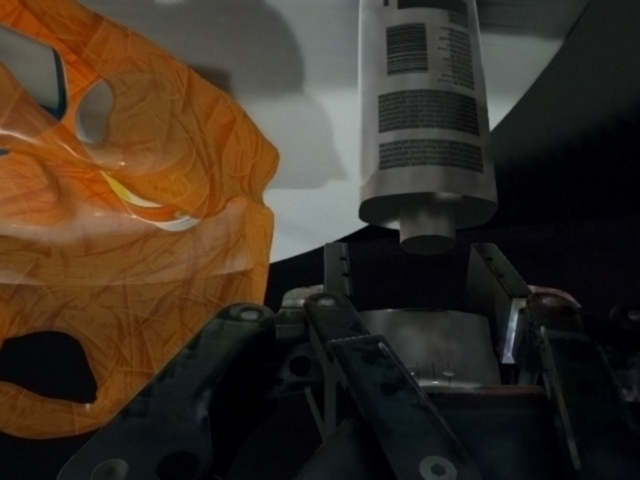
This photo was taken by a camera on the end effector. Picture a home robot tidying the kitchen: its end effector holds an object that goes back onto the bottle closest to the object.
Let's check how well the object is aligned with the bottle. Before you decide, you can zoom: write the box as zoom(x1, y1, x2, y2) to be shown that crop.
zoom(300, 200, 540, 440)
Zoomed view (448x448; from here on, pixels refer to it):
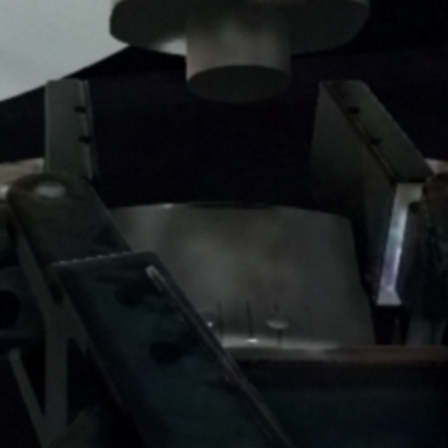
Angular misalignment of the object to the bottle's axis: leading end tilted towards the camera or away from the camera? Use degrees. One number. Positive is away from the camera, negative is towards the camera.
7
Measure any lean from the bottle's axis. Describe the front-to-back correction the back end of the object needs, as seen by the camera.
Leaning away from the camera
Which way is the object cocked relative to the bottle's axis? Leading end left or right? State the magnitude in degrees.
2 degrees left
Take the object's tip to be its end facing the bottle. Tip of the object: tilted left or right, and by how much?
Left by 2°
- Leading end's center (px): [210, 235]
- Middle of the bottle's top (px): [238, 84]
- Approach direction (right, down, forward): [0.03, -0.93, 0.38]
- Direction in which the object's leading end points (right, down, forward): [0.02, -0.87, 0.49]
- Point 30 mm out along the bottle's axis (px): [247, 254]
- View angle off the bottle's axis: 69 degrees
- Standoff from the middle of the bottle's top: 27 mm
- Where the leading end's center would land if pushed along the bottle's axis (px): [205, 85]
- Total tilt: 7 degrees
